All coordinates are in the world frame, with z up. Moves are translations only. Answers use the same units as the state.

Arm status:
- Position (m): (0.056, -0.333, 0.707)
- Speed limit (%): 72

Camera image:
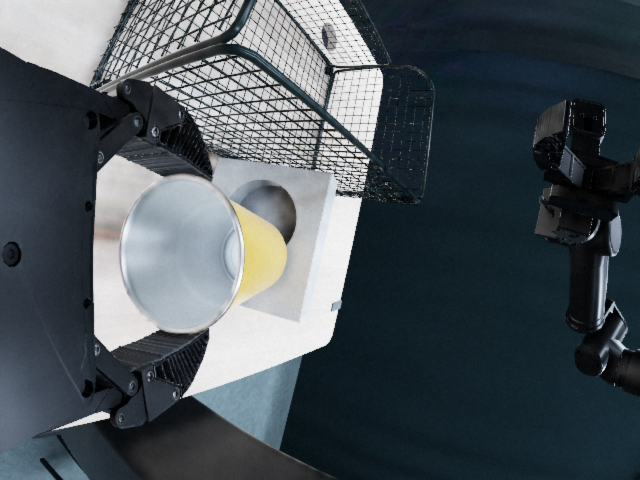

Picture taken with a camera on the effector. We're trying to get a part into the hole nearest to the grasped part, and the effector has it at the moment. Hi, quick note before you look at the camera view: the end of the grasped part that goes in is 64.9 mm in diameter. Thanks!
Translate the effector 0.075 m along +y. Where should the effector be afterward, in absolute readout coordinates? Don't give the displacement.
(0.056, -0.258, 0.707)

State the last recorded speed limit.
72%
